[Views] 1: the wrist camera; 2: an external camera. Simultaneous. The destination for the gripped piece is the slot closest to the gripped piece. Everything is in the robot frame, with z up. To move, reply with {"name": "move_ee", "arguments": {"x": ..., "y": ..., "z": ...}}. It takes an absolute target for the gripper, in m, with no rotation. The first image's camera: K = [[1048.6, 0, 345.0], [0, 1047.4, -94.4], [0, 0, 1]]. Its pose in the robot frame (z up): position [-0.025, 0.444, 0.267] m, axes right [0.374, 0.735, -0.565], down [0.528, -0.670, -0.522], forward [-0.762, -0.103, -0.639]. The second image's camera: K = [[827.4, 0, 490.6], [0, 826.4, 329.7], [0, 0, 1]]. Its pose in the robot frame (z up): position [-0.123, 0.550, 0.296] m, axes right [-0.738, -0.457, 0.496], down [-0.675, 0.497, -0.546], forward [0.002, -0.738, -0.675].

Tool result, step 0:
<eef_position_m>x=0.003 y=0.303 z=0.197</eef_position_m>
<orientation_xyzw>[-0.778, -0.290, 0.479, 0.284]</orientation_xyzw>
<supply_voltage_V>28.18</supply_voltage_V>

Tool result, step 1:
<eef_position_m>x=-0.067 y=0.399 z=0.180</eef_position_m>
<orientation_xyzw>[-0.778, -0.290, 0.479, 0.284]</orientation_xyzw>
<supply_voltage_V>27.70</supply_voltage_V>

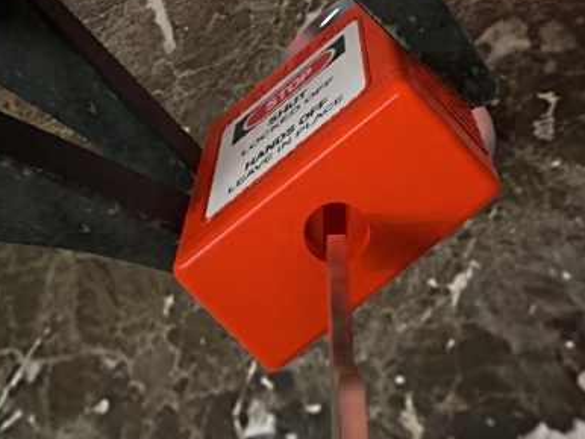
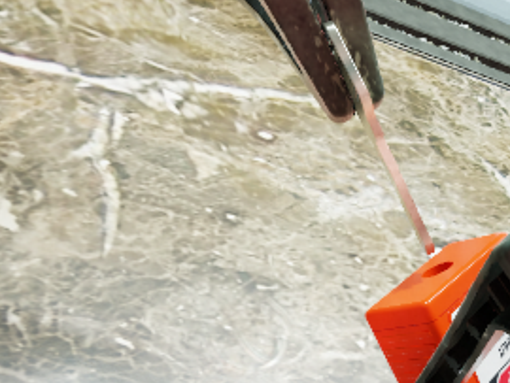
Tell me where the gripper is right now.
x=-0.067 y=0.399 z=0.180

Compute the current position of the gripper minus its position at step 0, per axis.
x=-0.070 y=0.096 z=-0.017

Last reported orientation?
[-0.778, -0.290, 0.479, 0.284]
